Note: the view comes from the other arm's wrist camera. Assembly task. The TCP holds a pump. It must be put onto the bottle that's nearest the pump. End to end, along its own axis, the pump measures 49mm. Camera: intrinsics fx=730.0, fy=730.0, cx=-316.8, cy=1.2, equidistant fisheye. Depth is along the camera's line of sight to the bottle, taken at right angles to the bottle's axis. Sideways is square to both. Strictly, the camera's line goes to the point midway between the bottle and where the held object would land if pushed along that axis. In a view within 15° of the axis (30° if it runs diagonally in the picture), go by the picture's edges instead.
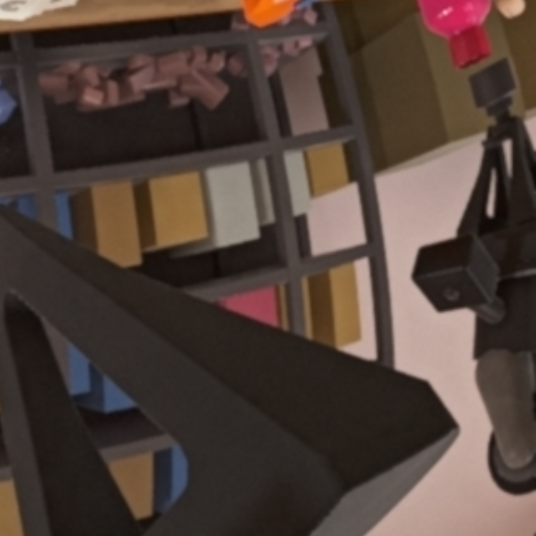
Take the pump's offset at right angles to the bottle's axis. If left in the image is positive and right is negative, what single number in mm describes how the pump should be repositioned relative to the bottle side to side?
+9 mm

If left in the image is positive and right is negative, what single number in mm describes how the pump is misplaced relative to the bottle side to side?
-9 mm

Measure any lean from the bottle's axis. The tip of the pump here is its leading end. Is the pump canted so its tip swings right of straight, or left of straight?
Left

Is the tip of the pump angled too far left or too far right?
Too far left

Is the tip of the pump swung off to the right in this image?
No.
